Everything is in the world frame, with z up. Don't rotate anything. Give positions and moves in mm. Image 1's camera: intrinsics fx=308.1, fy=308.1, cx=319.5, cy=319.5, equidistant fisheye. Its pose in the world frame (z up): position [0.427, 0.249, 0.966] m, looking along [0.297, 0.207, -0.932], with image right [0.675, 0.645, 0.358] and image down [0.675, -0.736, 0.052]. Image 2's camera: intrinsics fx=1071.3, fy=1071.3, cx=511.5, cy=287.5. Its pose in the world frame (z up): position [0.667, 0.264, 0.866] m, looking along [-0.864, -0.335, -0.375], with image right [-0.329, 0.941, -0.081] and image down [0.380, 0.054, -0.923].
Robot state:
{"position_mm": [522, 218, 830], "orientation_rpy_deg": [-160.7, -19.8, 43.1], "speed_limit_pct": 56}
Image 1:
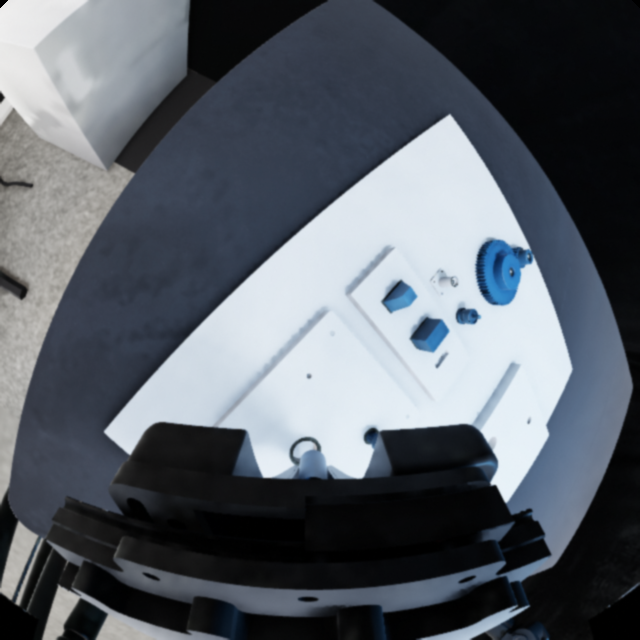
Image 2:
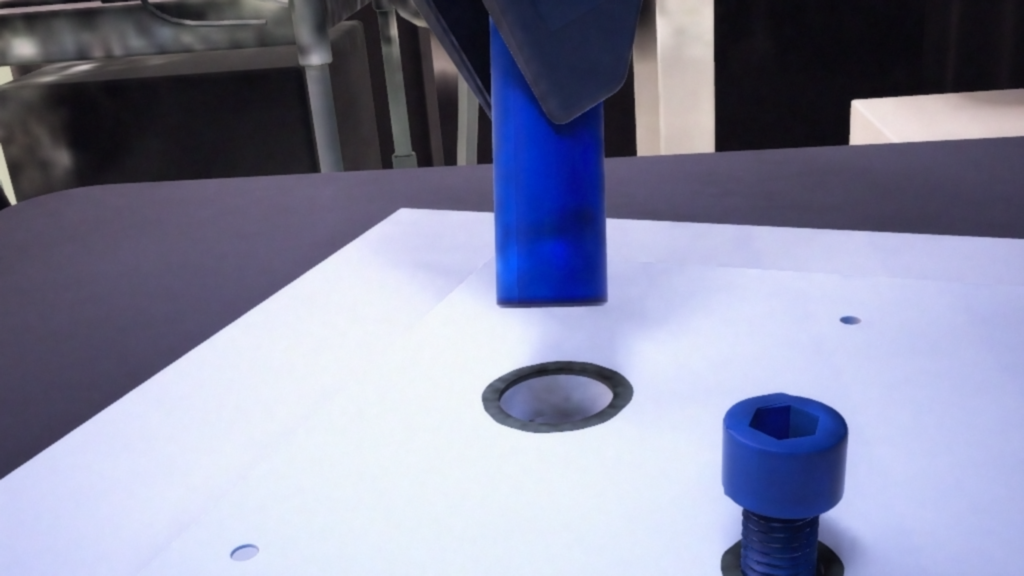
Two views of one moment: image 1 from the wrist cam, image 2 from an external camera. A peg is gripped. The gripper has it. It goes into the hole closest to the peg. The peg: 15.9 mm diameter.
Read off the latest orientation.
[-160.7, -19.8, 43.1]
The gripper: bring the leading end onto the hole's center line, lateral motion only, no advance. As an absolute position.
[522, 218, 830]
